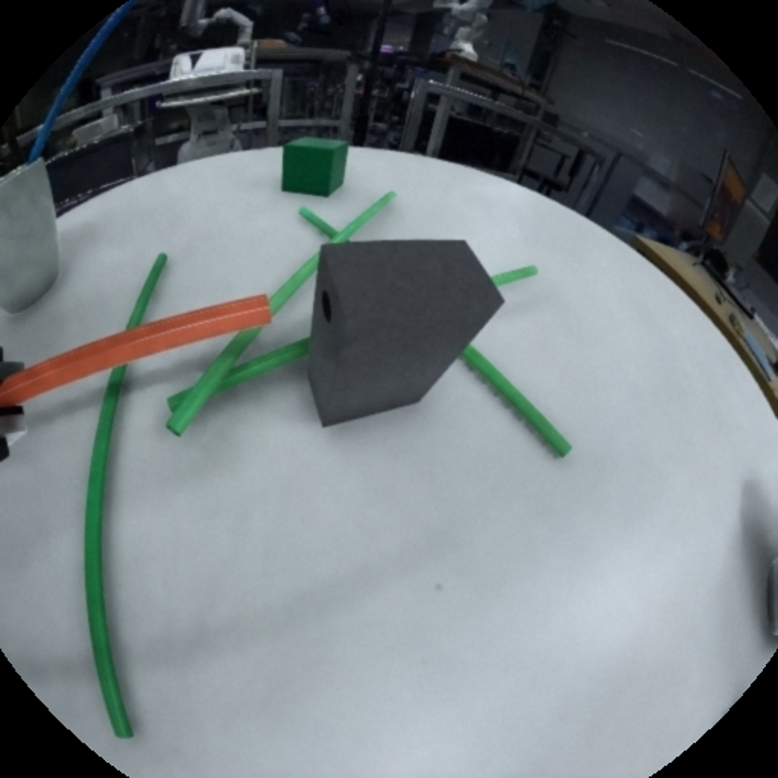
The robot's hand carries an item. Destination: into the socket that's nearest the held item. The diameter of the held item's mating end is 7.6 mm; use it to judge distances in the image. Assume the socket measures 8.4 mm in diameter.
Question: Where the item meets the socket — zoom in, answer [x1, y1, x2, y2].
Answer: [160, 190, 360, 390]
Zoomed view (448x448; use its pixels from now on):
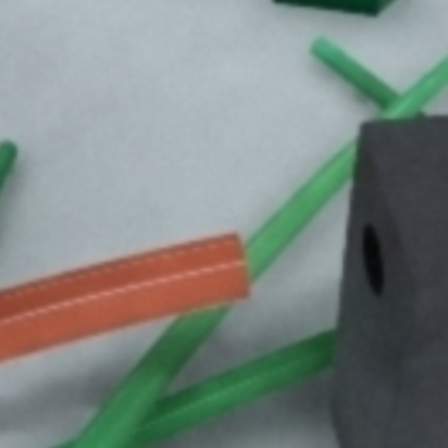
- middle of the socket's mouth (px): (372, 259)
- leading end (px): (241, 265)
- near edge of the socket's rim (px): (382, 259)
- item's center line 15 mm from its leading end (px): (110, 297)
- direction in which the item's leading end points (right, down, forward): [0.86, -0.27, 0.43]
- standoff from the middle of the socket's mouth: 14 mm
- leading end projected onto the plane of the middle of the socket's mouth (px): (365, 245)

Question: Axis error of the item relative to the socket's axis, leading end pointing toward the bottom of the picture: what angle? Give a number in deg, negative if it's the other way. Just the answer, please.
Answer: -2

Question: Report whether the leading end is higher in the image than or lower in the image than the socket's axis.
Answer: higher

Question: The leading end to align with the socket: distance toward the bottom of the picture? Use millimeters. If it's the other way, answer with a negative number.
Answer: 2

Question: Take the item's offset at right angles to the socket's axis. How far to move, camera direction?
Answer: 3 mm toward the camera.

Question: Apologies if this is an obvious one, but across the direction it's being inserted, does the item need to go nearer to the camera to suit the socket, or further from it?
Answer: nearer
